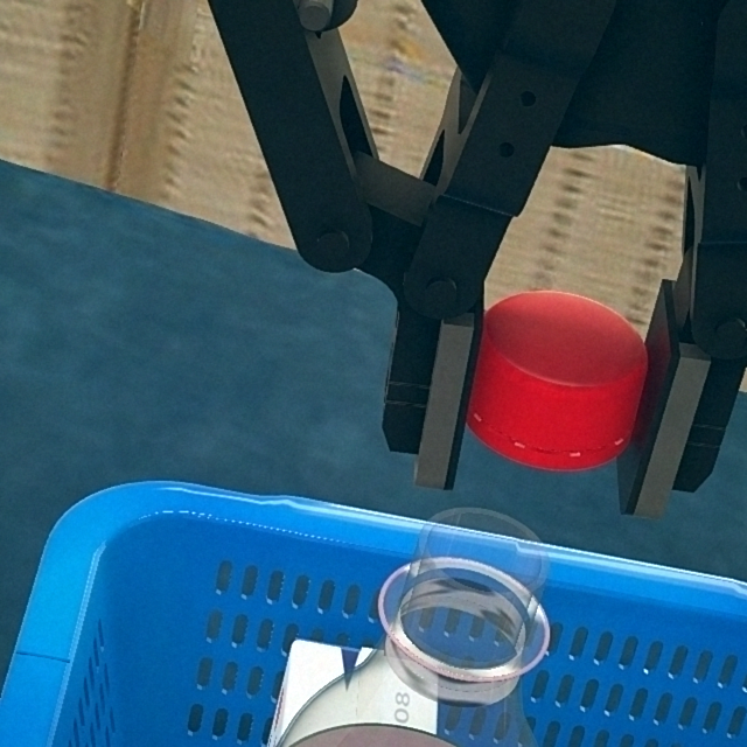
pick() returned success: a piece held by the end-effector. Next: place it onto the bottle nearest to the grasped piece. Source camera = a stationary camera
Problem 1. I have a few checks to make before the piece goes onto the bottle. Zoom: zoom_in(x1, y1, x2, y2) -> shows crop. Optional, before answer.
zoom_in(317, 220, 747, 650)
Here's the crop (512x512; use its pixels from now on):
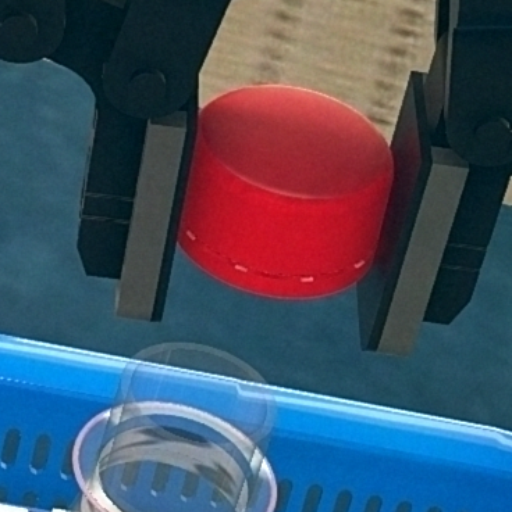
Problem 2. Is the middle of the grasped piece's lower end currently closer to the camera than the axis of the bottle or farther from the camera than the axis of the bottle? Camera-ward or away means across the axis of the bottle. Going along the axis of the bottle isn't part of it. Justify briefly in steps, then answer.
Leading end at (271, 231), bottle at (199, 395)
Gap along the axis ≈ 31.9 mm
Pushed straight on, it lands at (221, 391)
Its miss has a component of 10.2 px farther from the camera
Scale that way ≈ 4.09 px/mm
Offset = 10.2 / 4.09 = 2.5 mm
Answer: Farther
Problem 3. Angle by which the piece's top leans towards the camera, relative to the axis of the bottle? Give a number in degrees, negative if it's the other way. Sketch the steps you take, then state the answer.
If it were straight, the piece would be seen about 55° from end-on
It's seen about 53° from end-on
Its top leans 55 - 53 = 2° closer to the camera, so its leading end points farther from the camera
Answer: 2
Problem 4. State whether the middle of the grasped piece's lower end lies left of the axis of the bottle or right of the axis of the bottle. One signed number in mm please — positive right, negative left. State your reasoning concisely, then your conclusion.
Leading end at (271, 231), bottle at (199, 395)
Gap along the axis ≈ 31.9 mm
Pushed straight on, it lands at (221, 391)
Its miss has a component of 20.3 px right
Scale that way ≈ 6.49 px/mm
Offset = 20.3 / 6.49 = 3.1 mm
Answer: 3.1
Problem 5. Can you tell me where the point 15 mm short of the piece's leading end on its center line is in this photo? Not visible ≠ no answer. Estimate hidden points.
(291, 150)
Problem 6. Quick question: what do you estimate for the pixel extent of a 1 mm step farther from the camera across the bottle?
4.1
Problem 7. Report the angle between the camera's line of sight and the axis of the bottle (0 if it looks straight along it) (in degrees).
51°
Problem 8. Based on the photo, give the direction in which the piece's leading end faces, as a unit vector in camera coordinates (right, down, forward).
[-0.14, 0.79, 0.60]
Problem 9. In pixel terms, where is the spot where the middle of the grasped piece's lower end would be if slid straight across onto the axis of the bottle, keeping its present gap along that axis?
(248, 234)
